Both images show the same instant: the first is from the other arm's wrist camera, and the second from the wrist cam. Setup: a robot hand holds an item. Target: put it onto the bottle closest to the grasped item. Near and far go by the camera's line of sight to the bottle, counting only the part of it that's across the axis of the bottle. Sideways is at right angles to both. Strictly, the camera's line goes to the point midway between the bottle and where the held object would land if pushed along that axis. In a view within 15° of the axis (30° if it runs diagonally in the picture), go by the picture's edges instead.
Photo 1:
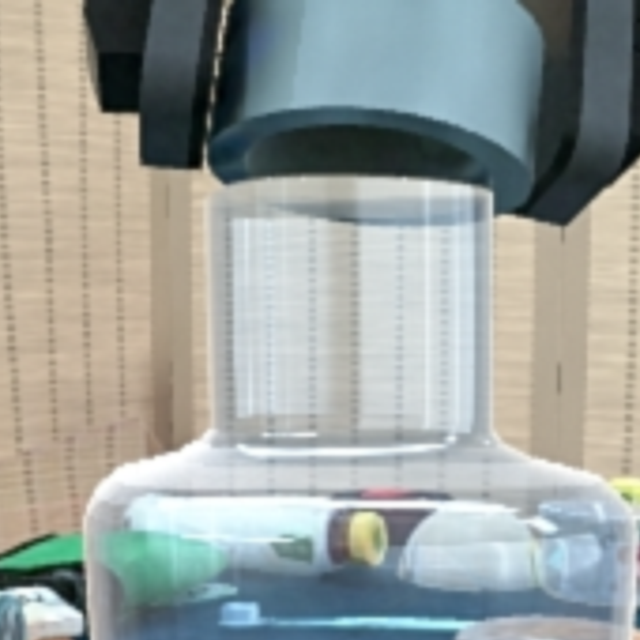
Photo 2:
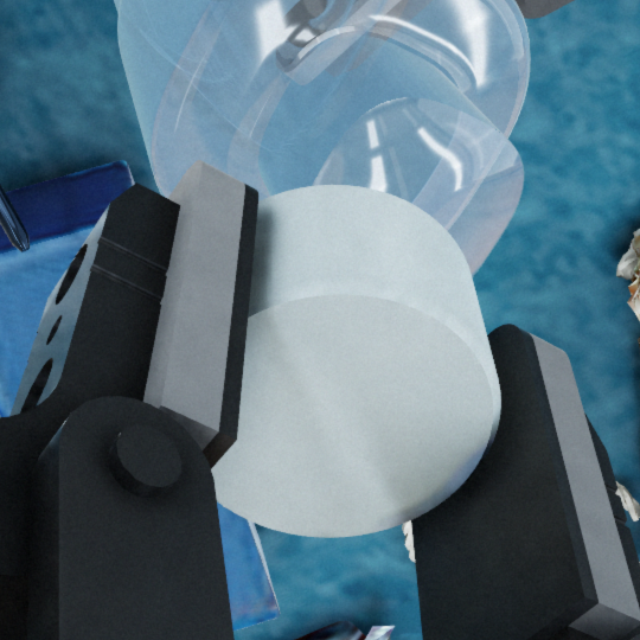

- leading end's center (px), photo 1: [367, 174]
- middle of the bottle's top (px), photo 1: [344, 197]
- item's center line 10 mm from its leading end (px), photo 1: [377, 92]
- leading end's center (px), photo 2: [327, 314]
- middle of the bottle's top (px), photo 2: [411, 210]
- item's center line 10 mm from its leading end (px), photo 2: [331, 371]
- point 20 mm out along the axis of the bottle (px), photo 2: [475, 299]
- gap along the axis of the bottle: 4.8 mm
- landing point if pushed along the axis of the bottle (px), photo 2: [317, 292]
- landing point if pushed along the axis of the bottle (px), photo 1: [368, 217]
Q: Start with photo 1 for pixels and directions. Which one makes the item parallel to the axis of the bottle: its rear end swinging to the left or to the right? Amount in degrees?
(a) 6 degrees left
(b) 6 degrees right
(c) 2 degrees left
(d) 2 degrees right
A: a
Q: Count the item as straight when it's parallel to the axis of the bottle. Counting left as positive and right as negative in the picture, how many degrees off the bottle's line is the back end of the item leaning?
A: -6°
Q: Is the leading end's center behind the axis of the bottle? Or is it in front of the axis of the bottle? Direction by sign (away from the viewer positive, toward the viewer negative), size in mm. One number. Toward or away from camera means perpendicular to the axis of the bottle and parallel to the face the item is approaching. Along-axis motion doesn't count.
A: 14.6
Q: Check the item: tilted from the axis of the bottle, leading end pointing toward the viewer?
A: yes
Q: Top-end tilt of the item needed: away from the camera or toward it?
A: The top end needs tilting 12° toward the camera.
